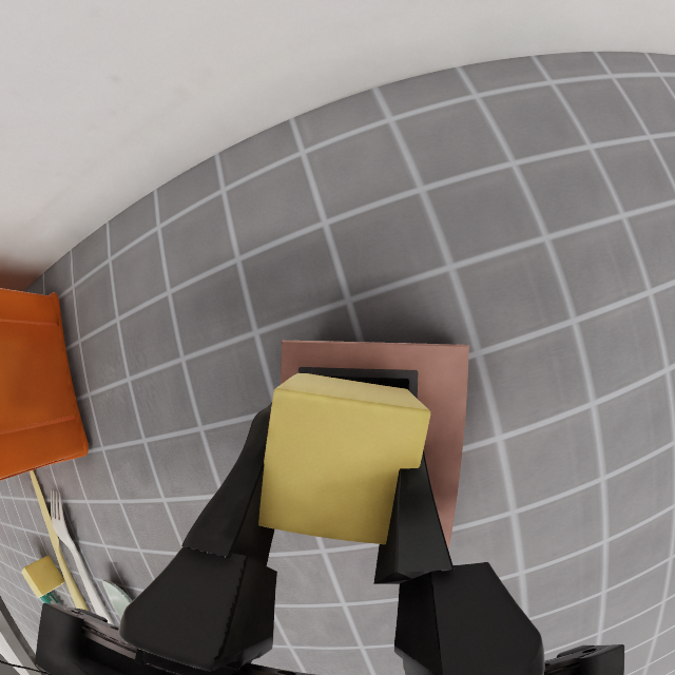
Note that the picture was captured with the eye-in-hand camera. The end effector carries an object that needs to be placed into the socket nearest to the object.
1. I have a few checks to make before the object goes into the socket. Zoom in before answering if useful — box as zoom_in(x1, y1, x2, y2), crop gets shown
zoom_in(260, 350, 460, 550)
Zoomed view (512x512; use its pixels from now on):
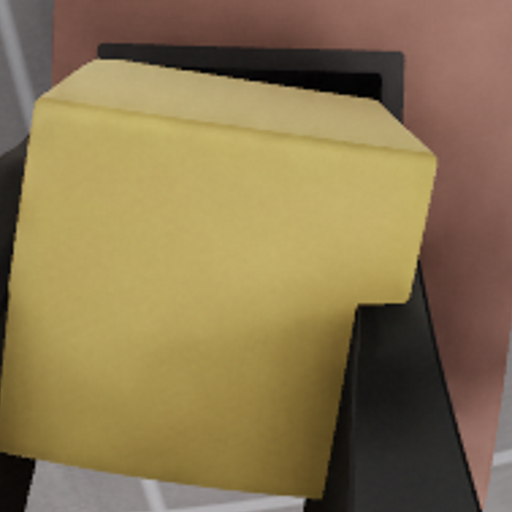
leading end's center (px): (213, 215)
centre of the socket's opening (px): (240, 201)
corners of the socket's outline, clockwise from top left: (115, 61), (383, 73), (367, 337), (112, 311)
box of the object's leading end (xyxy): [56, 51, 379, 363]
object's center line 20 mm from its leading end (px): (207, 267)
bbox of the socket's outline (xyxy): [112, 61, 383, 337]
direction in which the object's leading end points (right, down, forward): [0.05, 0.01, 1.00]
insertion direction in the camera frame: [0.24, 0.01, 0.97]
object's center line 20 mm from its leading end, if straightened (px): (168, 264)
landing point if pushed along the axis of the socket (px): (228, 198)

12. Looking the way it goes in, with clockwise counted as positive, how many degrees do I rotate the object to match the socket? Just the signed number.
-8

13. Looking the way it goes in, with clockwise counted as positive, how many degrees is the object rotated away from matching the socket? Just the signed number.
+8

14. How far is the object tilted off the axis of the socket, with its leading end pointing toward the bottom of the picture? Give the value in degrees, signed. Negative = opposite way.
0

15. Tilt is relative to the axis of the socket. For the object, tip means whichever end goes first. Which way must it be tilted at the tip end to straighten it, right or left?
right

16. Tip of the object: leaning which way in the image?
Left
